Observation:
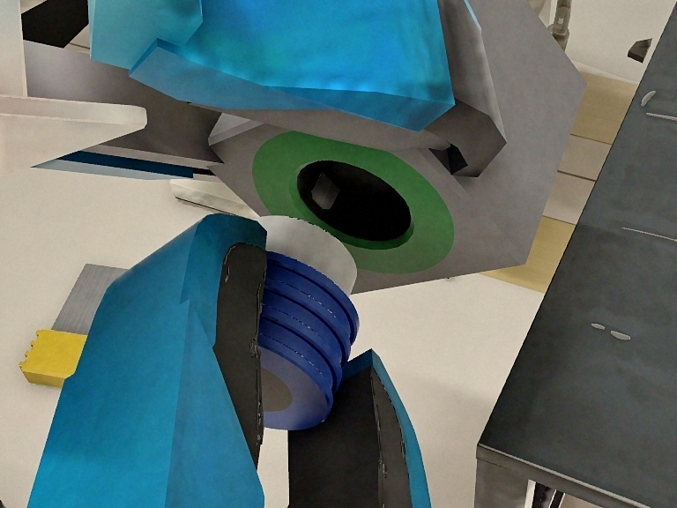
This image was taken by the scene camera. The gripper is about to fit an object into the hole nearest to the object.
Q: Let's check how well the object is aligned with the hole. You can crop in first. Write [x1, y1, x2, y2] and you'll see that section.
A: [160, 10, 550, 400]
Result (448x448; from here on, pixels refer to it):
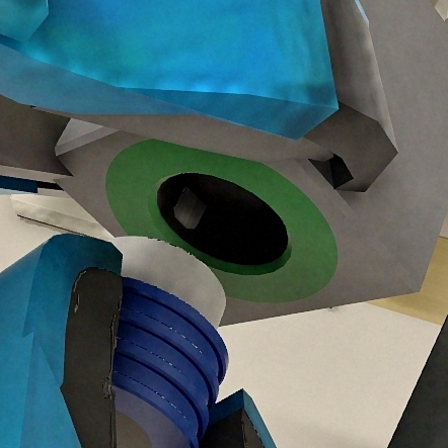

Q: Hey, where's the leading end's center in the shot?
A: [158, 281]

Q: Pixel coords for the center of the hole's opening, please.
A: [218, 225]

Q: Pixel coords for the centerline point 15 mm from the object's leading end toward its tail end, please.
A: [135, 334]

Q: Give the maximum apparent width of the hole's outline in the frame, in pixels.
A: 148

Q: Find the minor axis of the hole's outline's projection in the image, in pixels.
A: 81

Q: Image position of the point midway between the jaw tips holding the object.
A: [125, 359]

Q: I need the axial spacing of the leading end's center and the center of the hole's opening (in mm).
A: 21.3

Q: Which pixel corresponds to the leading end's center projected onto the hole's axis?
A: [184, 297]

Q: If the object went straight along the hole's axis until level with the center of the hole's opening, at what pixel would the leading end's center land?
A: [193, 209]

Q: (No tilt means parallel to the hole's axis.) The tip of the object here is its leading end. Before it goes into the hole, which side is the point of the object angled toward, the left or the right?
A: It's angled toward the left.

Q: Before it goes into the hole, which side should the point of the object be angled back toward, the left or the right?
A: It should be angled back toward the right.

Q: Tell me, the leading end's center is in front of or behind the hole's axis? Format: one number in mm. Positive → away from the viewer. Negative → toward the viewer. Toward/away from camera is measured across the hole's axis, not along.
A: -1.4

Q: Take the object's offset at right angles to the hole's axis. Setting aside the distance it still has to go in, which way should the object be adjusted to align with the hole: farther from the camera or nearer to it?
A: Farther

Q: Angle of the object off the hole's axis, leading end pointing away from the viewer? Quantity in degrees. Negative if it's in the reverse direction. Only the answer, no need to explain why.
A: +5

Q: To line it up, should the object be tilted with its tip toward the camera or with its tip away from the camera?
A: Tilt it 5° with its tip toward the camera.
